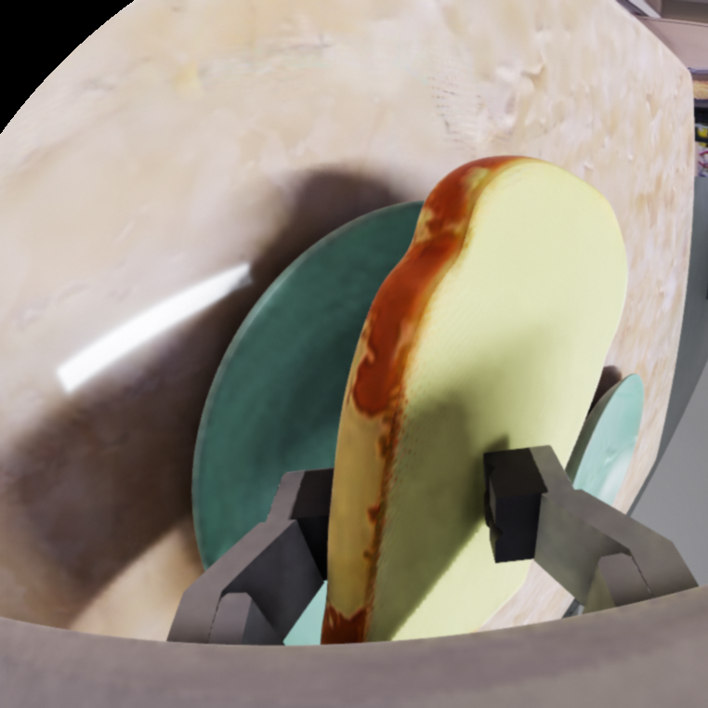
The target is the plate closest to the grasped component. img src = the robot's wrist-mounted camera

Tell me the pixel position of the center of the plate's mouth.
(445, 464)
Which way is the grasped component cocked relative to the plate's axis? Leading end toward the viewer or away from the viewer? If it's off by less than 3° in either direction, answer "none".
Toward
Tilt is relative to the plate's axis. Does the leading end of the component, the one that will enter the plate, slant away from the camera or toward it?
toward
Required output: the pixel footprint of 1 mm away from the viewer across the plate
1.6
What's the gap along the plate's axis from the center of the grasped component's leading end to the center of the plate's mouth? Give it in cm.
2.7 cm
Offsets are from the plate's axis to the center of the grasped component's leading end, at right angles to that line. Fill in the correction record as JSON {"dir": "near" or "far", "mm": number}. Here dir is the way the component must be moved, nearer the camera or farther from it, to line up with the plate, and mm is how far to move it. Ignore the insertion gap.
{"dir": "far", "mm": 25}
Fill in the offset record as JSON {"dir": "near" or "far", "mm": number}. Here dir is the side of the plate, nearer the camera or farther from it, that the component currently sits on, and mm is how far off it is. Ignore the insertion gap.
{"dir": "near", "mm": 25}
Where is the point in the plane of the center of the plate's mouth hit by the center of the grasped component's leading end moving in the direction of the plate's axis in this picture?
(417, 416)
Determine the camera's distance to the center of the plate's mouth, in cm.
14.5 cm
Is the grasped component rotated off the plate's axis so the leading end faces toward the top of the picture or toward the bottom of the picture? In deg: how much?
Down, 1°
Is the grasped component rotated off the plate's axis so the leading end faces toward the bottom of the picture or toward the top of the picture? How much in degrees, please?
Down, 1°
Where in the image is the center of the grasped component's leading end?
(486, 444)
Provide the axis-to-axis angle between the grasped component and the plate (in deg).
4°
